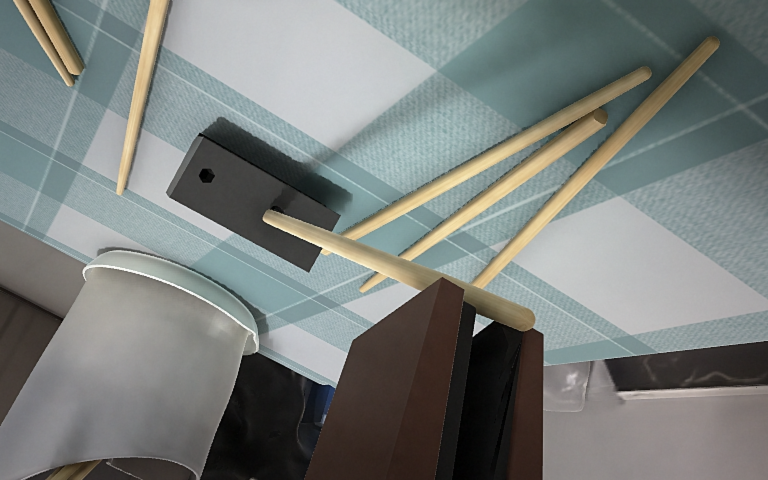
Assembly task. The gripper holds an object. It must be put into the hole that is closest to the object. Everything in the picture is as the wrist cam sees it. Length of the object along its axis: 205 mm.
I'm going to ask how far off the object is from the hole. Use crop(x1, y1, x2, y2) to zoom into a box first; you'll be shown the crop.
crop(210, 170, 310, 270)
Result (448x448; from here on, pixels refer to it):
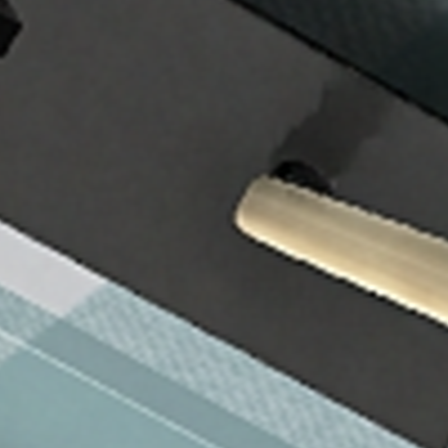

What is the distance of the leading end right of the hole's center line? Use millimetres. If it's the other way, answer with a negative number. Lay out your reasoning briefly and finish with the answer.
Leading end at (269, 210), hole at (297, 199)
Gap along the axis ≈ 2.8 mm
Pushed straight in, it lands at (263, 207)
Its miss has a component of 33.9 px left
Scale that way ≈ 11.7 px/mm
Offset = 33.9 / 11.7 = 2.9 mm
=> -2.9

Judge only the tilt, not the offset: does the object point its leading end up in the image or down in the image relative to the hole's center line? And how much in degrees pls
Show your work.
Leading end at (269, 210)
50 mm back along its center line: (394, 261)
If it were straight, that would be at (387, 279)
The difference has a component of 18.2 px up in the image
At about 13.91 px/mm, that's 18.2 / 13.91 = 1.3 mm
Its rear end leans asin(1.3 / 50) = 1° that way, so its leading end points down in the image
=> down, 1°
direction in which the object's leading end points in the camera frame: [-0.31, -0.10, 0.95]
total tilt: 2°
